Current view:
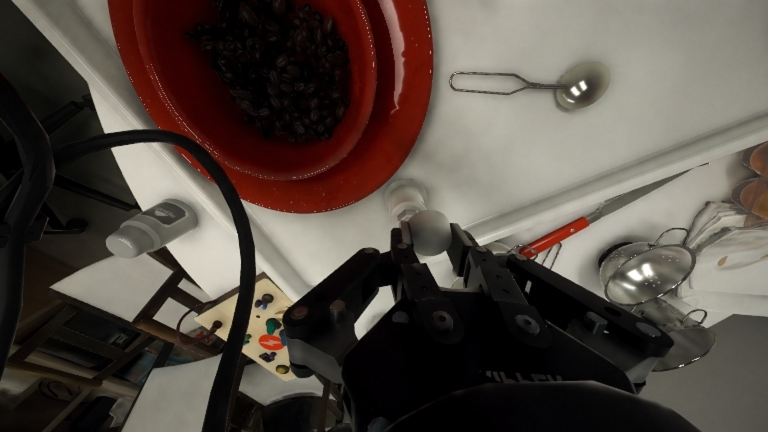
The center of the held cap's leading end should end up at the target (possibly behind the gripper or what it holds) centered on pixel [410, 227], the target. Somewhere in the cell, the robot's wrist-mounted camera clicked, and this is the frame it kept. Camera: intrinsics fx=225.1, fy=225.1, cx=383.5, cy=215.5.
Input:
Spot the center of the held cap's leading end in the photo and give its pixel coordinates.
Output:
(427, 228)

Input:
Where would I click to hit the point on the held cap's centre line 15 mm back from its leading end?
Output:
(430, 241)

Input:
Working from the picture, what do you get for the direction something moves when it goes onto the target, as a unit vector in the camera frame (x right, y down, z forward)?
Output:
[0.00, -0.46, 0.89]

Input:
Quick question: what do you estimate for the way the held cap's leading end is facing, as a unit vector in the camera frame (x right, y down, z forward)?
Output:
[0.03, -0.56, 0.83]

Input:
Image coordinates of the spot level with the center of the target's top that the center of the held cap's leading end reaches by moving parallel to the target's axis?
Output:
(421, 208)

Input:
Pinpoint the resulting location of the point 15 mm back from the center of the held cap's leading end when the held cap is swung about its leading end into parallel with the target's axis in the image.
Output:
(431, 239)

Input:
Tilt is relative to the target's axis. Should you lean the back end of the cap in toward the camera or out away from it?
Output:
toward

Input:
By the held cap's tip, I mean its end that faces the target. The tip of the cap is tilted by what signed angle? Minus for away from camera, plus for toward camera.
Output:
+6°

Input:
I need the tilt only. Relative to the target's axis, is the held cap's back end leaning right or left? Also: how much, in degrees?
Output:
Left, 4 deg

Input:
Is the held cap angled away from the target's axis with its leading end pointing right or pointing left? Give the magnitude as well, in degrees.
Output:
Right, 4 deg

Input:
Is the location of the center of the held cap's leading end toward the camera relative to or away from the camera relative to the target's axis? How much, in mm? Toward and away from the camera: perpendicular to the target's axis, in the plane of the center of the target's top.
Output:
Toward, 15.9 mm
